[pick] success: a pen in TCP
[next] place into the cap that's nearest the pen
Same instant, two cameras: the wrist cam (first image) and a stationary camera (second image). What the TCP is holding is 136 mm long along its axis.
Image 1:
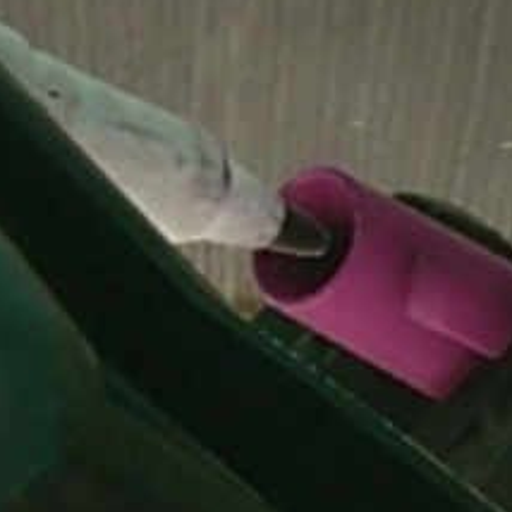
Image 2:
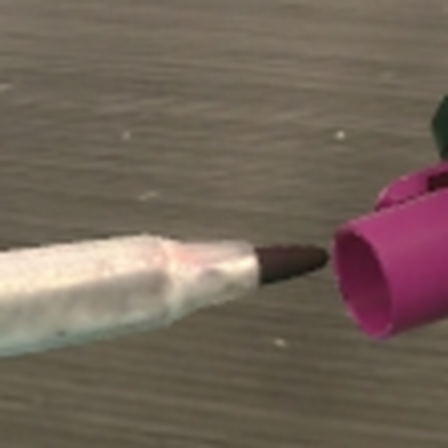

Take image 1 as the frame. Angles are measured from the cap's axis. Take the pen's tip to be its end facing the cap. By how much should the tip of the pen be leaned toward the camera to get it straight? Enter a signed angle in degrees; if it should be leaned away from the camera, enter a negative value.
8.3°
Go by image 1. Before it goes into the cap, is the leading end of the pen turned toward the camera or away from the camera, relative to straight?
away
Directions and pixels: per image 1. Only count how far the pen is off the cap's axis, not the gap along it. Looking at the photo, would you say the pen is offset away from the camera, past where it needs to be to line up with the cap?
No
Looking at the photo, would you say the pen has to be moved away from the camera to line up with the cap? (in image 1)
Yes
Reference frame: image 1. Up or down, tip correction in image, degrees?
Down 4.5°
